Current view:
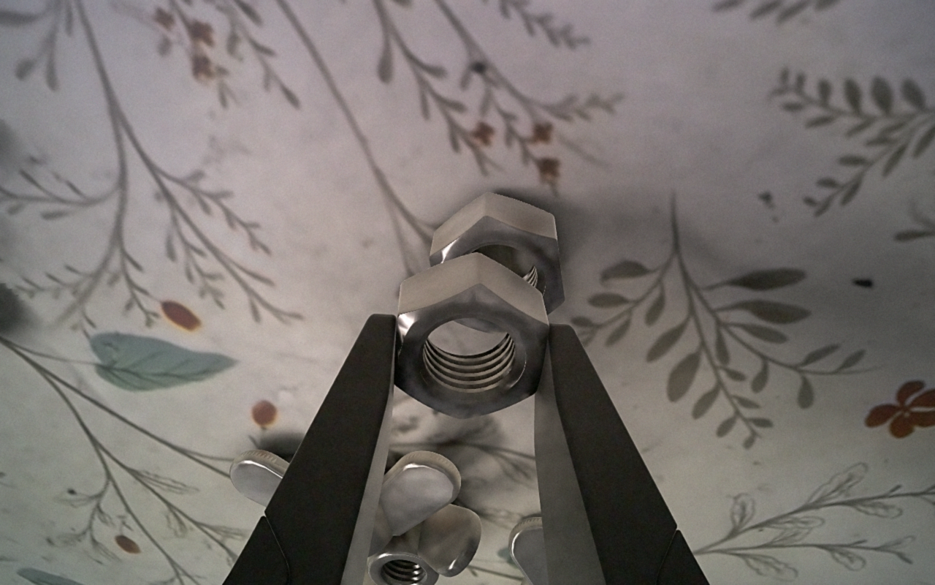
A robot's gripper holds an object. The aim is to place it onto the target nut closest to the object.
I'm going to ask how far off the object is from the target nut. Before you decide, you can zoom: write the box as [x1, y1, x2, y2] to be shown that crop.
[310, 140, 640, 470]
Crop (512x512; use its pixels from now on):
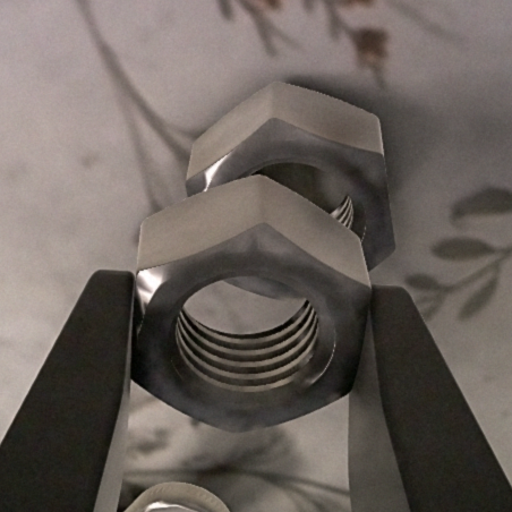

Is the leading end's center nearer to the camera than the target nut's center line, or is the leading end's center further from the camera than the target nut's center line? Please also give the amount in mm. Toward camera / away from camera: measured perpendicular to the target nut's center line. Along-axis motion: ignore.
further, 0.5 mm

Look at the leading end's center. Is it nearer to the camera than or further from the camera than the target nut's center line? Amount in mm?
further, 0.5 mm

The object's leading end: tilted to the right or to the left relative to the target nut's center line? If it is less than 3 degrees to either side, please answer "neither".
left

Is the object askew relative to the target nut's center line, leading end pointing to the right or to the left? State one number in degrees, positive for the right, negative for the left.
-5

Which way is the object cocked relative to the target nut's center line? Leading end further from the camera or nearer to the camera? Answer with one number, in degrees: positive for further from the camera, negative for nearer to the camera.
2

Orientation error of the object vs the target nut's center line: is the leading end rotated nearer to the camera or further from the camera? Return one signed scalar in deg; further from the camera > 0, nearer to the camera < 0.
2
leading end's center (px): (244, 274)
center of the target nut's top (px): (291, 222)
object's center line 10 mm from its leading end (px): (247, 330)
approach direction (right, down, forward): [0.05, -0.55, 0.84]
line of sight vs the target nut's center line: 32 degrees
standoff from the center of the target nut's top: 10.1 mm
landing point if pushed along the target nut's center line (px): (249, 224)
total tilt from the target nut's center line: 5 degrees
